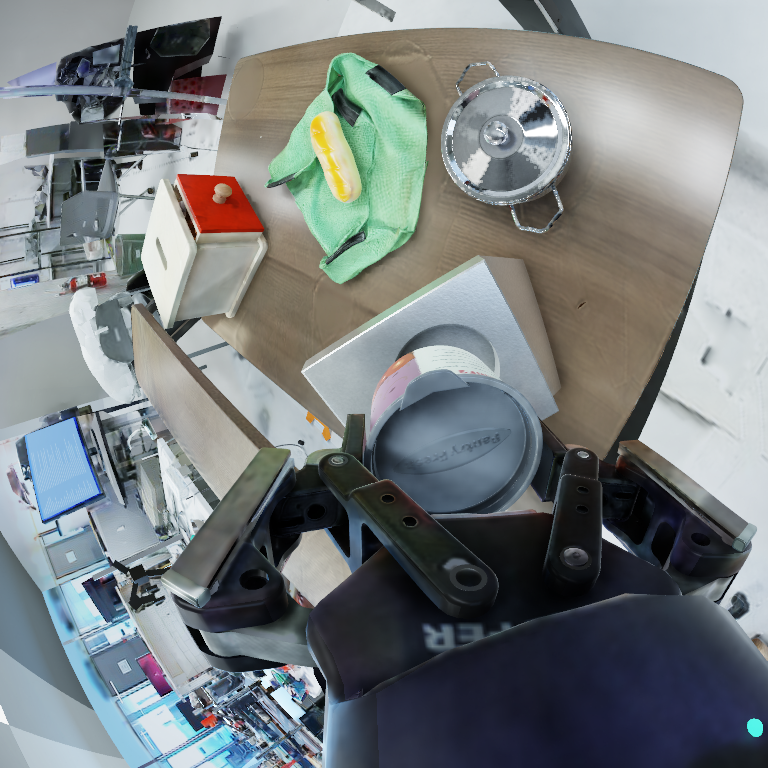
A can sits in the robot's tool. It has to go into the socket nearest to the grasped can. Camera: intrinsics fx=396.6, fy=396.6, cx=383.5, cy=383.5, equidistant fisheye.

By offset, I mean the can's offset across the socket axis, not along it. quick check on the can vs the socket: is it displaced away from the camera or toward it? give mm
toward the camera, 8.7 mm

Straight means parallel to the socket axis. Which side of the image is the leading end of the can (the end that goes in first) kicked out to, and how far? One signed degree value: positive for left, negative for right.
3°

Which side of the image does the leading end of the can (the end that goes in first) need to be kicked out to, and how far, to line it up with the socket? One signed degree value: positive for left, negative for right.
-3°

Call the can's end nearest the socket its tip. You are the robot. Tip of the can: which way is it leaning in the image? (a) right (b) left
b

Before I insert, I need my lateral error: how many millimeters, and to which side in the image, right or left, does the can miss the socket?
10.1 mm, left

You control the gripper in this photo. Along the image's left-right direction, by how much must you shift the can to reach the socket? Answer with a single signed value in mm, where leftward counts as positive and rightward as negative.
-10.1 mm

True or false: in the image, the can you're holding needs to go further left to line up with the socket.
False

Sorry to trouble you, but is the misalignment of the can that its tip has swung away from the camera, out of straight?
Yes

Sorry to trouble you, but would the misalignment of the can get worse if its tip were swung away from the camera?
Yes

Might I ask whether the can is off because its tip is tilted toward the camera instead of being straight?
No
